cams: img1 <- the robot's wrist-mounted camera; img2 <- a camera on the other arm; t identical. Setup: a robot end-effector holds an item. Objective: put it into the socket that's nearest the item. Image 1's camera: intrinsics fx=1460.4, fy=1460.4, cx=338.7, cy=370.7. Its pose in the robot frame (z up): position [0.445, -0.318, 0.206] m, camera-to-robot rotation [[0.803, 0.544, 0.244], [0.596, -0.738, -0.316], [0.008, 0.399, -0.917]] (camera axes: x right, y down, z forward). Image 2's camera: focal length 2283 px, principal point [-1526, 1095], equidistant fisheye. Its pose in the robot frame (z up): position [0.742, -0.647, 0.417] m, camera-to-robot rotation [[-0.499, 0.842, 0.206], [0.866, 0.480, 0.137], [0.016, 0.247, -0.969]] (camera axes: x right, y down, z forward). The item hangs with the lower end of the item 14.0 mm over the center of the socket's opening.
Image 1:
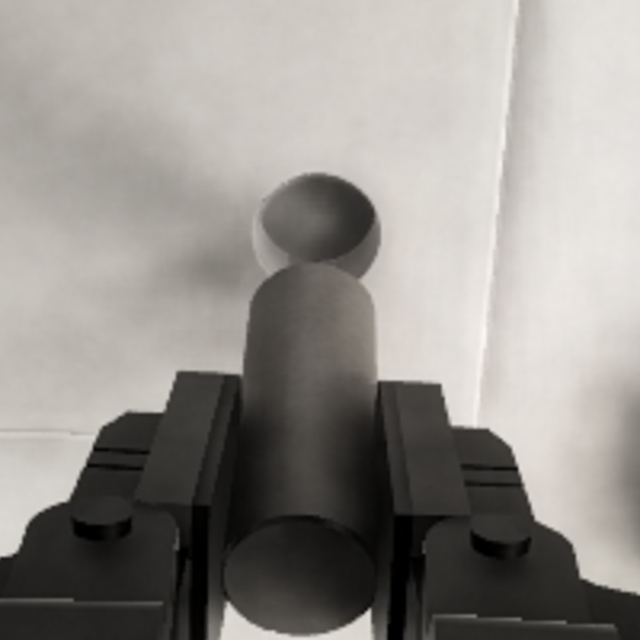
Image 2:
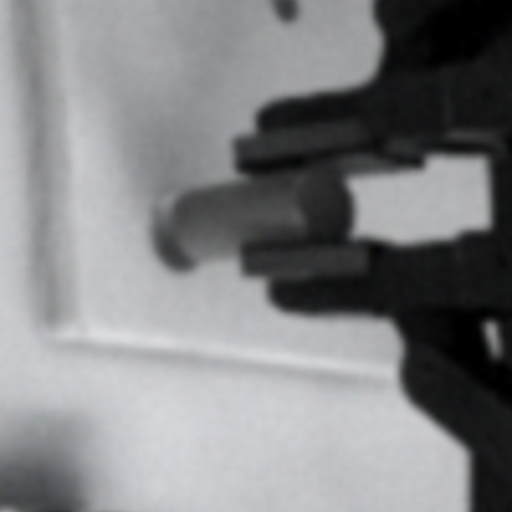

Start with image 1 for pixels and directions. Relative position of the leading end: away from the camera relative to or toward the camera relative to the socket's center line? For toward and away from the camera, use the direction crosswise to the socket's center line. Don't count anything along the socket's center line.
Away

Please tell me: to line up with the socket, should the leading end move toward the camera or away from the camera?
Toward

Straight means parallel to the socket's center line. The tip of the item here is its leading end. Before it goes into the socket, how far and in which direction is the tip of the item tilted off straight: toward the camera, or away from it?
11° toward the camera

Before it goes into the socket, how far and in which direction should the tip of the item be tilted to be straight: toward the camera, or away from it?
11° away from the camera

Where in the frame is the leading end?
[312, 316]

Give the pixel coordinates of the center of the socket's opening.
[316, 235]

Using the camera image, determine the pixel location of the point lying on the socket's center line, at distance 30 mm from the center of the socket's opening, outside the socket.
[315, 317]

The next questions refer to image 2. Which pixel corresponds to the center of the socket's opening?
[178, 234]

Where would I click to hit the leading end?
[200, 226]

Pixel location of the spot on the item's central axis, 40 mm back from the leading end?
[301, 209]

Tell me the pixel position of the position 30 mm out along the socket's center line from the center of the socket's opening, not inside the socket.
[268, 226]

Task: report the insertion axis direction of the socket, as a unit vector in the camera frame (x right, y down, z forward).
[-0.02, -0.25, 0.97]

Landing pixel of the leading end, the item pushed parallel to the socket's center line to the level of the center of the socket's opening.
[158, 230]

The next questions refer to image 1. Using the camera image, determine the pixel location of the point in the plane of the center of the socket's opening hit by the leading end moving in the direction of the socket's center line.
[313, 278]

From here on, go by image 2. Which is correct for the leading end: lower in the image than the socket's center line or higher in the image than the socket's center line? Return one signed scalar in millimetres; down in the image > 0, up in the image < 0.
-1

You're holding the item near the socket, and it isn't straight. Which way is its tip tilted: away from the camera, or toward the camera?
away

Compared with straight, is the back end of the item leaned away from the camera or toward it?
Toward the camera
